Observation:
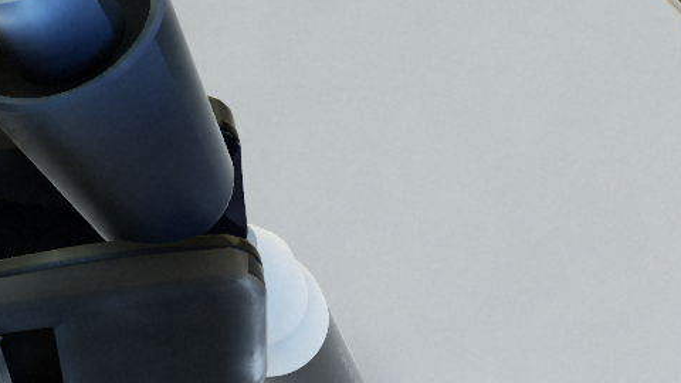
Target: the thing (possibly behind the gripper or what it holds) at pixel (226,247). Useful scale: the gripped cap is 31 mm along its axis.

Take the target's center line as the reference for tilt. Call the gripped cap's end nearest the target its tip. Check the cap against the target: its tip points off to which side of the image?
Right

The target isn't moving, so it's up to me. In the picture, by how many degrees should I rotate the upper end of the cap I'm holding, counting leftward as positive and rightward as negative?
-6°

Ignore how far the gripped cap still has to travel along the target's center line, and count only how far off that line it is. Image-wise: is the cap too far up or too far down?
Too far down

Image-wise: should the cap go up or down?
Up

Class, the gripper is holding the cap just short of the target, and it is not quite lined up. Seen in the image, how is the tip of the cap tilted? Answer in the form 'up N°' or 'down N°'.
down 13°
